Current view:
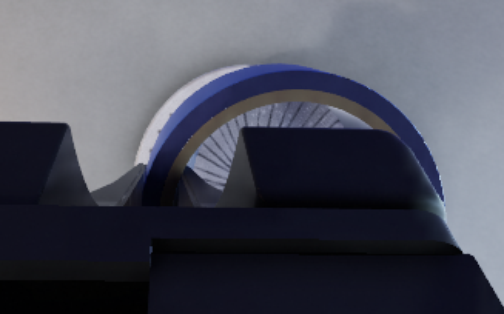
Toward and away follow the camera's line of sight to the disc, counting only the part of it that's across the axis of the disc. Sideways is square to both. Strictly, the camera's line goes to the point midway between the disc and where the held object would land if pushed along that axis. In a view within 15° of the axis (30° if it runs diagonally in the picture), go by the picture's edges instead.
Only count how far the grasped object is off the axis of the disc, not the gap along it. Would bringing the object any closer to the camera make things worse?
Yes

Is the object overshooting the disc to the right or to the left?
right

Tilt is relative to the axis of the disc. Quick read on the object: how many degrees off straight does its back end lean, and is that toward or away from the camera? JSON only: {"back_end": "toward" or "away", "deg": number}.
{"back_end": "away", "deg": 6}

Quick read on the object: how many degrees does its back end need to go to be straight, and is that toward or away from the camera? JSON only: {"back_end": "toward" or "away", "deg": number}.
{"back_end": "toward", "deg": 6}

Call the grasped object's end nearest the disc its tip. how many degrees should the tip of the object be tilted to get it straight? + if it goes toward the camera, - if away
-6°
